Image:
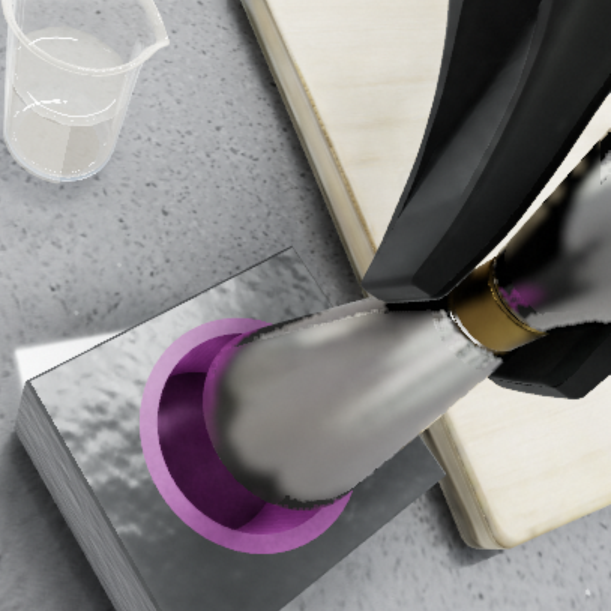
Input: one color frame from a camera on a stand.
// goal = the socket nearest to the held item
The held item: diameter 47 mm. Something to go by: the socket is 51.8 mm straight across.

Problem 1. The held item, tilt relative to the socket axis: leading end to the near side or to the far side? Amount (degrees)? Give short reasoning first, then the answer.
If it were straight, the held item would be seen about 32° from end-on
It's seen about 37° from end-on
Its back end leans 37 - 32 = 5° to the far side, so its leading end points to the near side
So: 5° to the near side
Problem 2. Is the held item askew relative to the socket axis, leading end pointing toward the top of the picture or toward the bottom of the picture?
down
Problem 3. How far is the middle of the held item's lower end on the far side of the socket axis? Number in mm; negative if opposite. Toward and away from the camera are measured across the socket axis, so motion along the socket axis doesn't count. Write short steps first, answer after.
Leading end at (289, 414), socket at (254, 428)
Gap along the axis ≈ 6.0 mm
Pushed straight in, it lands at (277, 419)
Its miss has a component of 24.8 px to the far side
Scale that way ≈ 3.43 px/mm
Offset = 24.8 / 3.43 = 7.2 mm
So: 7.2
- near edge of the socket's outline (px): (166, 466)
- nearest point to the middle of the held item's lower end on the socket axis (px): (265, 424)
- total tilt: 5°
